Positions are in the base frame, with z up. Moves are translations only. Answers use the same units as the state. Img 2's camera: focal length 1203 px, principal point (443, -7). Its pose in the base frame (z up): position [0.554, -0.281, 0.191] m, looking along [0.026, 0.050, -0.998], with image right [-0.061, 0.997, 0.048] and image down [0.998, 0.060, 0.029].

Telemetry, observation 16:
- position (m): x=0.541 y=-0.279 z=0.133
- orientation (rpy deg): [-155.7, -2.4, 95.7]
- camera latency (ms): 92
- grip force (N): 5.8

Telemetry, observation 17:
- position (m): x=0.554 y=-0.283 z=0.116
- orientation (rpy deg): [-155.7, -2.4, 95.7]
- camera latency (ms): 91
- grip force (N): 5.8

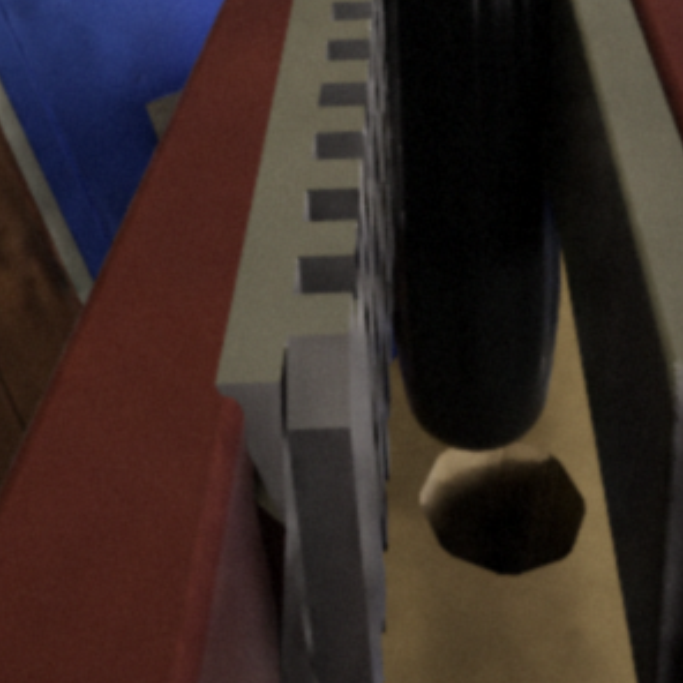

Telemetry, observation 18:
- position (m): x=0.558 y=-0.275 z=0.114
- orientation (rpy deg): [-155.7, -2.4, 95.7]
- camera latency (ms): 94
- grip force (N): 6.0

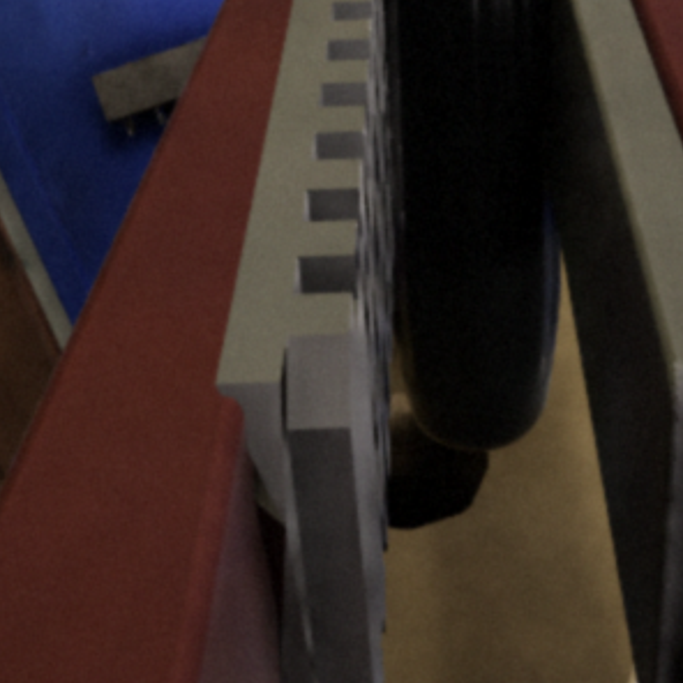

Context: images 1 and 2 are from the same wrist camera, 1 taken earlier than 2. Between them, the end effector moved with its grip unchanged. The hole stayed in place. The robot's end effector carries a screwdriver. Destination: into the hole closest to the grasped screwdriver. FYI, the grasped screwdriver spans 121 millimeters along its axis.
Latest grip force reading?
6.0 N

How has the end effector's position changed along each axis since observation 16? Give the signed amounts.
x=0.017 y=0.004 z=-0.019

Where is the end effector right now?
x=0.558 y=-0.275 z=0.114
